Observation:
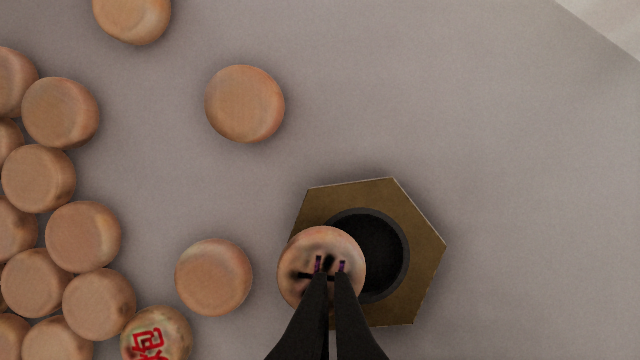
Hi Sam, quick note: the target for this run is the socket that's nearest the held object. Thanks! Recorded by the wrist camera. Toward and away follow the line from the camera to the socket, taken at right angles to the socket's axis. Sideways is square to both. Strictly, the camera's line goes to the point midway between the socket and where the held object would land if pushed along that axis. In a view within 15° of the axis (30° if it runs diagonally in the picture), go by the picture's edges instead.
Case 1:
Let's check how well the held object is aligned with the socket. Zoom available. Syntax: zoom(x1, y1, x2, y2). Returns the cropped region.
zoom(220, 70, 510, 360)
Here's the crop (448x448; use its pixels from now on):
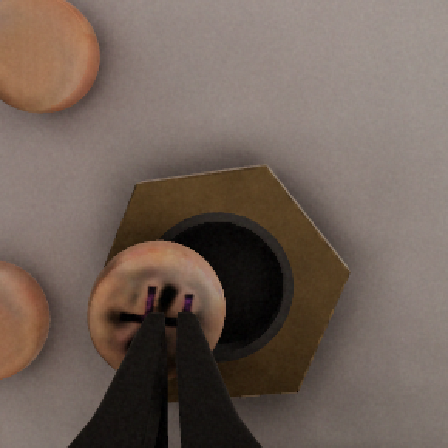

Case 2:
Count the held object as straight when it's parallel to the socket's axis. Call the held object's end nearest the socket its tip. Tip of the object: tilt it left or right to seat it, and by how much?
Right by 9°

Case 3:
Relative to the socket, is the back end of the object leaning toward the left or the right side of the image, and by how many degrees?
Toward the right side, 9 degrees

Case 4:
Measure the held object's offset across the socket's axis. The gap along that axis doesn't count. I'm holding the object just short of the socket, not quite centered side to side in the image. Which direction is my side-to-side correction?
Rightward.

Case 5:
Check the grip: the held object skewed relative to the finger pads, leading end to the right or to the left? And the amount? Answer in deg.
Left, 1°

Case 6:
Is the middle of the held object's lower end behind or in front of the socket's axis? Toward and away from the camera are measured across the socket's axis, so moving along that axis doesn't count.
Behind

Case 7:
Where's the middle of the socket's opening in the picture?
(215,287)

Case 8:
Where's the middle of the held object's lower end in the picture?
(156,301)

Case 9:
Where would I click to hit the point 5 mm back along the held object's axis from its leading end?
(156,309)

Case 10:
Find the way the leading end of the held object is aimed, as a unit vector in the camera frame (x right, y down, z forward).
[0.03, -0.14, 0.99]

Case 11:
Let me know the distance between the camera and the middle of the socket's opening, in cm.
15.0 cm

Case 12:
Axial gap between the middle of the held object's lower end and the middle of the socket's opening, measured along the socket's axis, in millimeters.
Can't tell exactly from nearly end-on: roughly 0 to 9 mm. A side view would settle it.

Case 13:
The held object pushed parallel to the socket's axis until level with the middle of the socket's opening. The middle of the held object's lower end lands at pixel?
(162,293)

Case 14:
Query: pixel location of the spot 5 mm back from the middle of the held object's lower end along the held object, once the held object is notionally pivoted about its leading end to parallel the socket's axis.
(152,307)
